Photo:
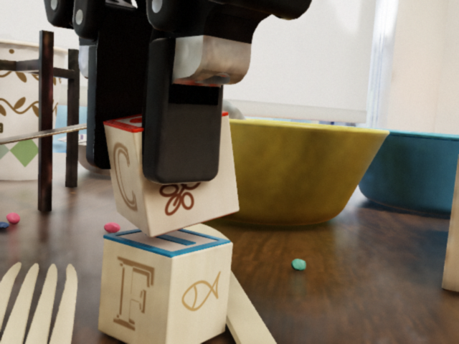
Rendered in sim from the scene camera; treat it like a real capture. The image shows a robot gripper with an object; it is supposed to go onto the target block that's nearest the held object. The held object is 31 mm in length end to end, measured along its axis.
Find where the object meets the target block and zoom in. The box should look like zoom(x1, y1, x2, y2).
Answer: zoom(20, 74, 290, 344)
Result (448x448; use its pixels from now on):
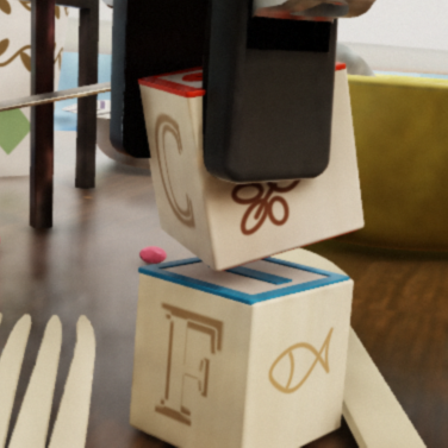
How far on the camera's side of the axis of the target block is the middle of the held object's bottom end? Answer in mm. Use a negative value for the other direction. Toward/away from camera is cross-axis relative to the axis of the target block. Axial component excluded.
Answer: -2
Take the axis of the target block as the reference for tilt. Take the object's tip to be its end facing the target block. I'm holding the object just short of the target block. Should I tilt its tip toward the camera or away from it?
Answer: Toward the camera.
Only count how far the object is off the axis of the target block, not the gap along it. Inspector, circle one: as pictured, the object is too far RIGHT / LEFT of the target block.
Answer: Right
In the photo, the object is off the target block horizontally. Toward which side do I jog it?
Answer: The left side
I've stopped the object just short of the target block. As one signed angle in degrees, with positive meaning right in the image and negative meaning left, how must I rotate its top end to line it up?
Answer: 11°
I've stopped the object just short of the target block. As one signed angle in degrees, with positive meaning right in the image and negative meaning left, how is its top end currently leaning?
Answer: -11°
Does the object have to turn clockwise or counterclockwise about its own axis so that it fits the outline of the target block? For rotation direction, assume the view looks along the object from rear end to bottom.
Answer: counterclockwise
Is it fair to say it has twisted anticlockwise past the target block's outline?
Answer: No
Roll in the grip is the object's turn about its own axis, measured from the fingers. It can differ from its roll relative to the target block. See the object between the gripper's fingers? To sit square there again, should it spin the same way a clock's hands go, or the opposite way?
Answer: It should spin the opposite way to a clock's hands, by 11°.
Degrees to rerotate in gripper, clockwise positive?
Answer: -11°
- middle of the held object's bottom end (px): (259, 229)
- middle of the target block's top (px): (247, 271)
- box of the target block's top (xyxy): [135, 246, 355, 302]
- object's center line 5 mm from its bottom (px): (256, 204)
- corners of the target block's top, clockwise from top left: (135, 266), (240, 246), (355, 275), (256, 302)
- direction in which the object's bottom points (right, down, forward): [0.10, 0.96, 0.27]
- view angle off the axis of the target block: 76°
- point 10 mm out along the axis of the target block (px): (251, 218)
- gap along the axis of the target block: 8 mm
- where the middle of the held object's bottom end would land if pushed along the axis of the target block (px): (257, 269)
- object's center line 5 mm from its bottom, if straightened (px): (261, 203)
